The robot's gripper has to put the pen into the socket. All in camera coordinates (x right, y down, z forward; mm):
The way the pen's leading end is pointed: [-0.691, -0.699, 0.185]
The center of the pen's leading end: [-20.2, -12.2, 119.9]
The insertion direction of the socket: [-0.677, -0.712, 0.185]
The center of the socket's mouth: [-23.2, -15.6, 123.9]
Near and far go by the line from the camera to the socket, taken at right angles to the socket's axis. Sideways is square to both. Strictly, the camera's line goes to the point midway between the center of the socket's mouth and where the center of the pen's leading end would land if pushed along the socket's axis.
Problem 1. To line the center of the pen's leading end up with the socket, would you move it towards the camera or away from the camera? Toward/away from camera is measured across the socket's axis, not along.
away
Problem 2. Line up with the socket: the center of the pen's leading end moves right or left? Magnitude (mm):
right, 0.3 mm
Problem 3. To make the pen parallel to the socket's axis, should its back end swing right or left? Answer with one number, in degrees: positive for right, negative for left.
-1
